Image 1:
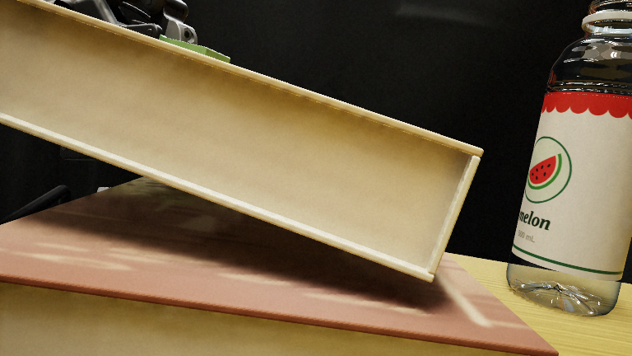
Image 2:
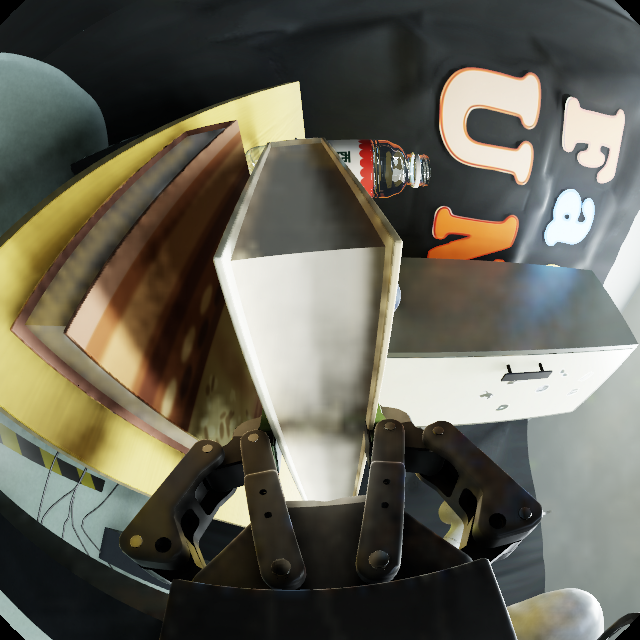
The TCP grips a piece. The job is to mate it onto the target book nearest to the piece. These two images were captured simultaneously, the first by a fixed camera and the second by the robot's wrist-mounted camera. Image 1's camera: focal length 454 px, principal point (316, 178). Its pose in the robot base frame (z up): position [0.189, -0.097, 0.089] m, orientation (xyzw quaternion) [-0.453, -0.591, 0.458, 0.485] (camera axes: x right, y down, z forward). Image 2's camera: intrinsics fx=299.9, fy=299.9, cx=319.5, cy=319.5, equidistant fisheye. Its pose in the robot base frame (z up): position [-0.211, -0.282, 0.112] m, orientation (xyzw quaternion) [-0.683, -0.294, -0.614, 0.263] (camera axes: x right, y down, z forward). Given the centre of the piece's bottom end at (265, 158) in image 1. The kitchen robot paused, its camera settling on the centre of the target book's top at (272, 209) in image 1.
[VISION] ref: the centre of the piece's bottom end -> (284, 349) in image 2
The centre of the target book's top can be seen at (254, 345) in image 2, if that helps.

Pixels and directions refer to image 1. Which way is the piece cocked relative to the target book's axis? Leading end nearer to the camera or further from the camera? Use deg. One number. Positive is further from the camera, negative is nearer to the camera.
3
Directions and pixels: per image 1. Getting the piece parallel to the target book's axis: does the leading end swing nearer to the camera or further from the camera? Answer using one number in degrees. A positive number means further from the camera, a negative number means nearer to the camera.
-3
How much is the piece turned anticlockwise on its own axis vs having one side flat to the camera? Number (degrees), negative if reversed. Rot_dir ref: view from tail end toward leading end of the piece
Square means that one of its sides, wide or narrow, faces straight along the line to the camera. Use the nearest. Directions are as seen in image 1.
-12
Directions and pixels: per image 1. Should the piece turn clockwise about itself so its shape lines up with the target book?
No
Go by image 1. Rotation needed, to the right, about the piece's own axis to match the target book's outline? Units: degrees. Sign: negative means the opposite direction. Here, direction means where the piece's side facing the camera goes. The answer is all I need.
10
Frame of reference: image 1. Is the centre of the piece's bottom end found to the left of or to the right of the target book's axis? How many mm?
Left, 8.0 mm
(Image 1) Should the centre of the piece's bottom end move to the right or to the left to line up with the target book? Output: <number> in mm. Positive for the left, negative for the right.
-8.0
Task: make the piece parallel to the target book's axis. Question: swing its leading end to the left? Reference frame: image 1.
No
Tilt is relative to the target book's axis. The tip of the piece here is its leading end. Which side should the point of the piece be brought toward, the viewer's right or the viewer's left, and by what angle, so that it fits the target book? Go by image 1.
The viewer's right, 9°
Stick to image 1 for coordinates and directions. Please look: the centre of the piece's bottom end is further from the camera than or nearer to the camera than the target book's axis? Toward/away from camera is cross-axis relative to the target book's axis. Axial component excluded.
Further
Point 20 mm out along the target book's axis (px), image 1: (277, 173)
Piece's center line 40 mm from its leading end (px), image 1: (287, 90)
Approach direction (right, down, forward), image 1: [-0.16, 0.98, 0.11]
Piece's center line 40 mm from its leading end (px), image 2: (343, 343)
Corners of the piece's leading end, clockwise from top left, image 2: (266, 142), (298, 365), (308, 512), (211, 258)
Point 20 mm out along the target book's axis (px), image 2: (280, 345)
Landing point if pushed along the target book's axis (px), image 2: (248, 348)
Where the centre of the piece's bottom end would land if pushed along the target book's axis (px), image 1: (258, 203)
